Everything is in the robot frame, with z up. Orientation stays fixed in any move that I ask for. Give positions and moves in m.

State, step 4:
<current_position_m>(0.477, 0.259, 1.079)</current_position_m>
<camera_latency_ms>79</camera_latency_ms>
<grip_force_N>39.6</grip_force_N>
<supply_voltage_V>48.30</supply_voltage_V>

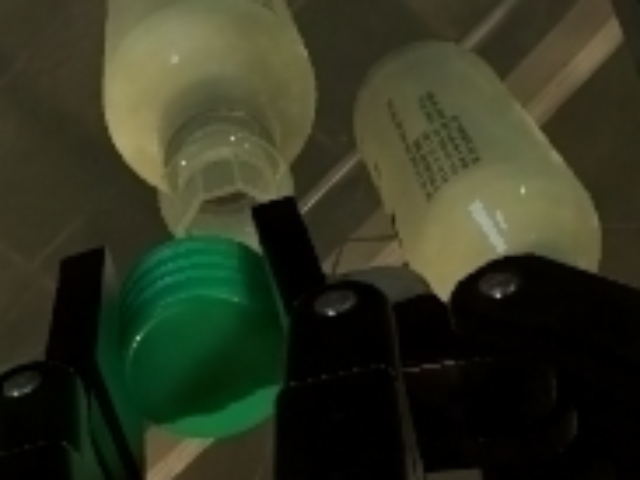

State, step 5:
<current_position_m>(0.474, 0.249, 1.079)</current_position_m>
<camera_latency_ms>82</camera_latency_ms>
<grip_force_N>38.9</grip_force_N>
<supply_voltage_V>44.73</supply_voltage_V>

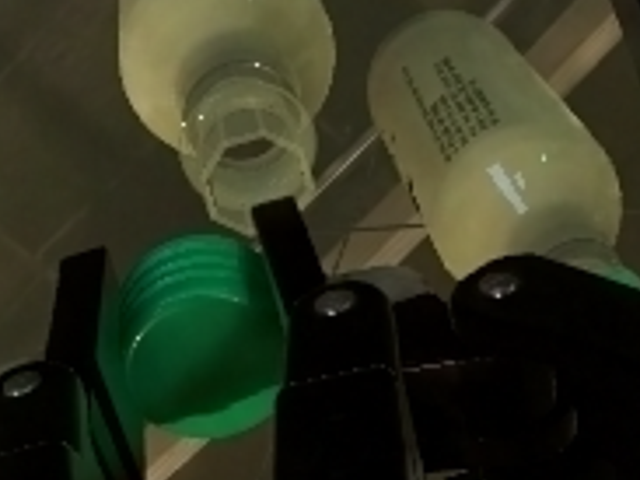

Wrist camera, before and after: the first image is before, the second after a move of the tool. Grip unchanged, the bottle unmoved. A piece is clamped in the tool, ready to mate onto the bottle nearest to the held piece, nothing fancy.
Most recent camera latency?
82 ms

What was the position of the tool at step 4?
(0.477, 0.259, 1.079)

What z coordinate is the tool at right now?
1.079 m
